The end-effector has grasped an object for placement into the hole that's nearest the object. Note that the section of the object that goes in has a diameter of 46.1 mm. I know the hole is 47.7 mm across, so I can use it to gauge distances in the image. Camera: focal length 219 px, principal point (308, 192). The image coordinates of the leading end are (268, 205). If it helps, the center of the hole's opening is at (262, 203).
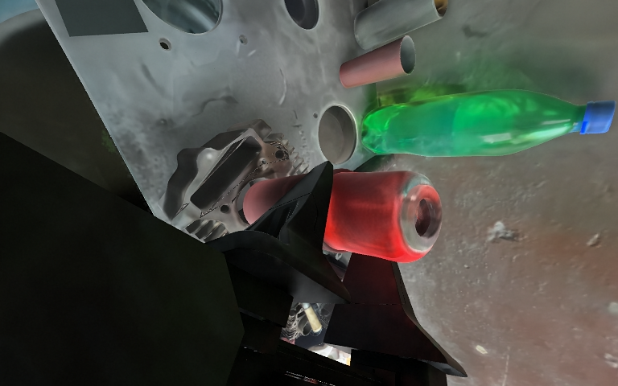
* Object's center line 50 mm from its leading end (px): (298, 207)
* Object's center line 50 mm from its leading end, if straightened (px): (303, 217)
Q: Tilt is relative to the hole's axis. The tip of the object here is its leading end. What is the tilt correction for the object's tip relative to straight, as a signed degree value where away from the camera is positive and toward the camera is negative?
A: -7.6°
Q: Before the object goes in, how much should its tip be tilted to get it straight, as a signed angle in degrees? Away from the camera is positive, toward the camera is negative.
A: -7.6°
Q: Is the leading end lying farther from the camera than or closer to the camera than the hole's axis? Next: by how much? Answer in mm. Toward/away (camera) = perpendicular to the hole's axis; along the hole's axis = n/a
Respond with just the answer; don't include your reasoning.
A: Farther, 0.5 mm
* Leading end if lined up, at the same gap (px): (267, 205)
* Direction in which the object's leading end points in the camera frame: [-0.59, 0.02, 0.80]
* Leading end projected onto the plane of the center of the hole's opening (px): (262, 203)
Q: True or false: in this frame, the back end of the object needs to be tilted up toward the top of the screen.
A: False
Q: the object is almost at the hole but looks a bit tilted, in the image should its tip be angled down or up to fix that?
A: its tip should be angled up.
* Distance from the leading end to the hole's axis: 0.5 mm
